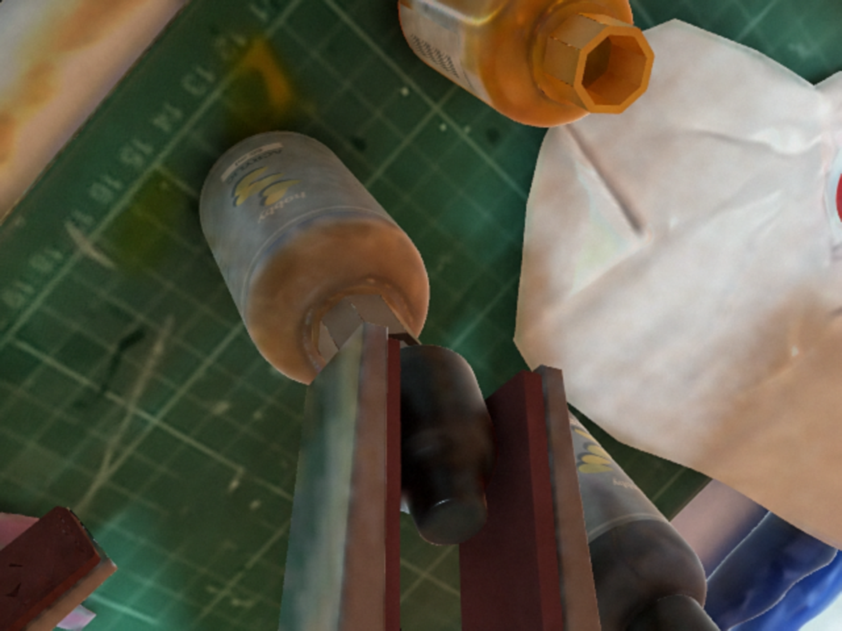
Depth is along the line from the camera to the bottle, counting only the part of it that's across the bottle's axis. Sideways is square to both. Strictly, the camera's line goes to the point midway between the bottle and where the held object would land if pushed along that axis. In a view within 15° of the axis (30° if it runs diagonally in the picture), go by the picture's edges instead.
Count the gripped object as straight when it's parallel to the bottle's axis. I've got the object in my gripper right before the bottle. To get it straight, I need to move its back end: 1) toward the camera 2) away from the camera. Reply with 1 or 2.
1
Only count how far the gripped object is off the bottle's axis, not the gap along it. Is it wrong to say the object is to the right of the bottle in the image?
No
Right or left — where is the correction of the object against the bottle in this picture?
Left
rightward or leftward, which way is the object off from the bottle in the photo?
rightward
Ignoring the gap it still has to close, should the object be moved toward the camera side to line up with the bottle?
Yes
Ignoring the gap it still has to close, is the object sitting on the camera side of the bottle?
No
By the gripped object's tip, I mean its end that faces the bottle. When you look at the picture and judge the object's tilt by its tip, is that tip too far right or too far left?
The tip is too far right.
